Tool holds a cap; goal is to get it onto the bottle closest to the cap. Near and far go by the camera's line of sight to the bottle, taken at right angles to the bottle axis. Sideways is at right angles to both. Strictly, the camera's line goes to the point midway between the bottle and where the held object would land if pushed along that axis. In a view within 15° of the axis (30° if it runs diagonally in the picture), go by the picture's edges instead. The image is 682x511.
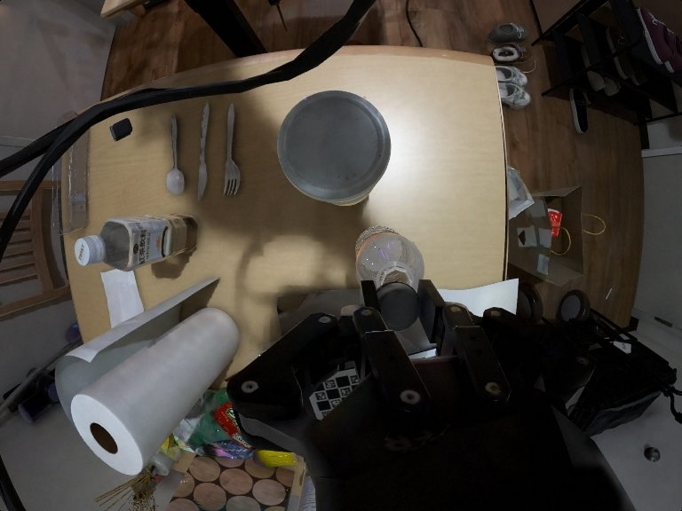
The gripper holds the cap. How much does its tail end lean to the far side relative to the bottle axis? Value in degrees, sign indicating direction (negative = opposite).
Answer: -4
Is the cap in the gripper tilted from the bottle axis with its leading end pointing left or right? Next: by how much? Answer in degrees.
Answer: 5° left
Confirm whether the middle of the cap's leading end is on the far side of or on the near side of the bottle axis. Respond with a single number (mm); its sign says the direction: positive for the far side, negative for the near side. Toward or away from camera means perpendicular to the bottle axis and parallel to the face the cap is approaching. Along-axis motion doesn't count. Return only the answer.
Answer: -4.4
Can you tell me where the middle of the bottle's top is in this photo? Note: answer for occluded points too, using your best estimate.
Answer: (396, 283)
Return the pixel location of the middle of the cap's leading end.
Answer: (394, 305)
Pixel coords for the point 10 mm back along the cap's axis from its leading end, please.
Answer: (397, 309)
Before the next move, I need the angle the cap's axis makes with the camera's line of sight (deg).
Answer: 17
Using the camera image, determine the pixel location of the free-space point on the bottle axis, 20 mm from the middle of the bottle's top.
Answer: (400, 290)
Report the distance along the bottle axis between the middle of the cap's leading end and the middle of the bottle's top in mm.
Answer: Unclear at this size: probably 41 to 65 mm. A closer look would settle it.
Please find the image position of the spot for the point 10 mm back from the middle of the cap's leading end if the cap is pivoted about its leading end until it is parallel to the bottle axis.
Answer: (397, 311)
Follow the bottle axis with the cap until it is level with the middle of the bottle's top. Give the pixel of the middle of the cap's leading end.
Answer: (385, 282)
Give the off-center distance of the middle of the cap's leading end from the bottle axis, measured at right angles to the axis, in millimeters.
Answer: 8.5
